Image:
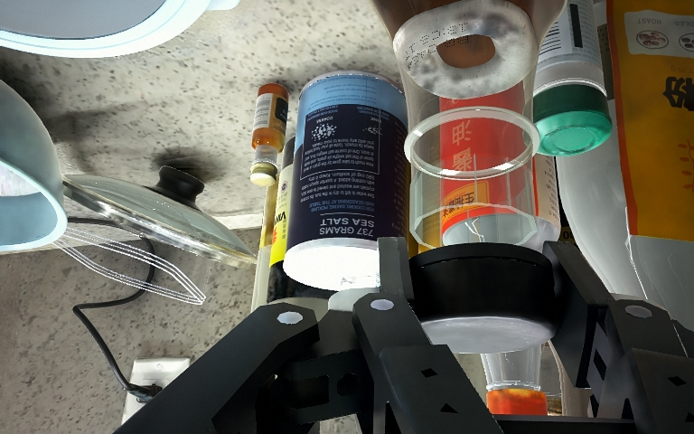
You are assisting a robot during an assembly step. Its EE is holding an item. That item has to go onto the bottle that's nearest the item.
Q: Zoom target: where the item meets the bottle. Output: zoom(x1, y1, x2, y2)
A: zoom(360, 150, 610, 400)
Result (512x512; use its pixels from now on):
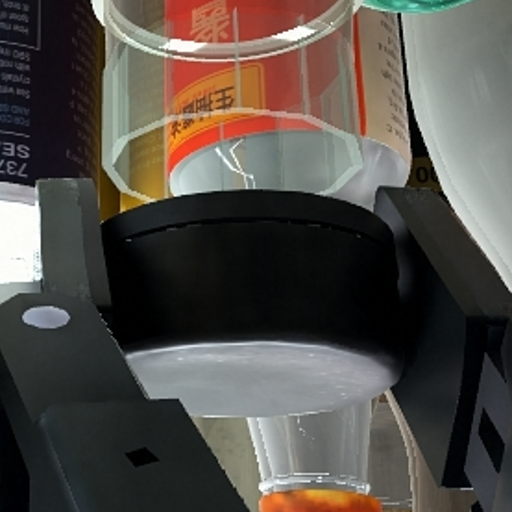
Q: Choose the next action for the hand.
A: It's lined up and straight, so guide it straight on.
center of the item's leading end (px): x=235, y=246
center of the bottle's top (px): x=231, y=165
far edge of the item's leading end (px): x=237, y=296
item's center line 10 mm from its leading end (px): x=239, y=320
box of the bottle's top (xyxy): [103, 107, 363, 214]
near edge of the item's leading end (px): x=232, y=184
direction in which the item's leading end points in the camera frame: [0.04, -0.90, 0.44]
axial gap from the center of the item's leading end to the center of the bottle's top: 11.7 mm
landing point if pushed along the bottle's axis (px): x=231, y=165
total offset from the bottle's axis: 0.2 mm
